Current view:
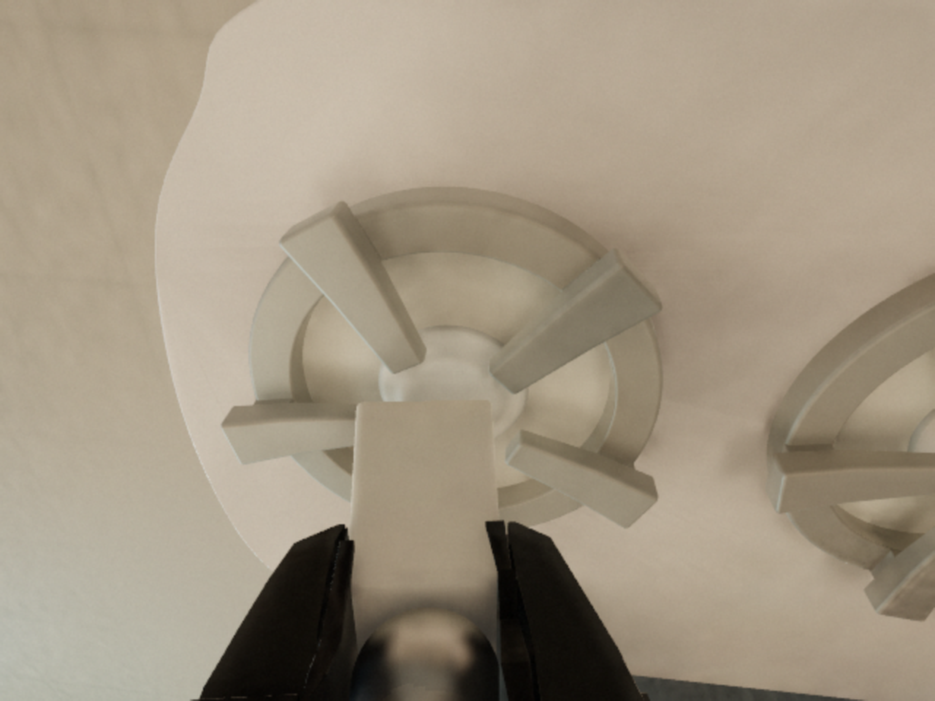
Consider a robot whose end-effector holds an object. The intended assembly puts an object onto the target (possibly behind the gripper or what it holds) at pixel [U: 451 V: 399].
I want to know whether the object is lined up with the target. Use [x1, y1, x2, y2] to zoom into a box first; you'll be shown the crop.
[110, 170, 630, 690]
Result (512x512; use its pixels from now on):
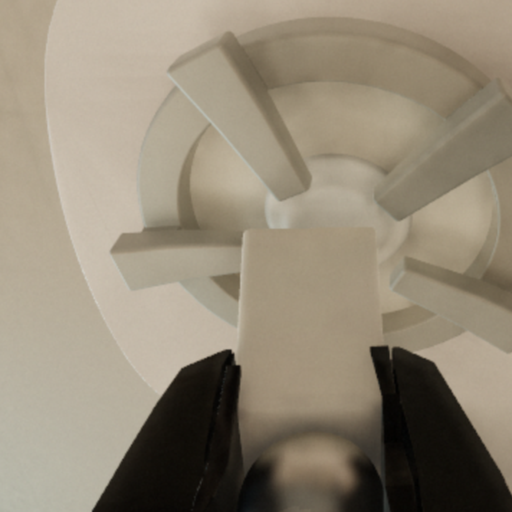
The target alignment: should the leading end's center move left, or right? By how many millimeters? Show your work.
Leading end at [311, 283], target at [336, 226]
Gap along the axis ≈ 26.3 mm
Pushed straight on, it lands at [323, 225]
Its miss has a component of 13.0 px left
Scale that way ≈ 3.09 px/mm
Offset = 13.0 / 3.09 = 4.2 mm
Answer: Right, 4.2 mm
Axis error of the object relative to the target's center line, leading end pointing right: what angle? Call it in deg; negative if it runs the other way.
-7
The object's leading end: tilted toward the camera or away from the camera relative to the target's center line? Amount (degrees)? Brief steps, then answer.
If it were straight, the object would be seen about 46° from end-on
It's seen about 34° from end-on
Its back end leans 46 - 34 = 12° toward the camera, so its leading end points away from the camera
Answer: Away, 12°
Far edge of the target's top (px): [328, 265]
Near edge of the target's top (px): [344, 183]
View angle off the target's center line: 39°
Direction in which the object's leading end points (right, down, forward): [-0.07, -0.39, 0.92]
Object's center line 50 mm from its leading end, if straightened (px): [275, 454]
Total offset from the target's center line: 4.2 mm
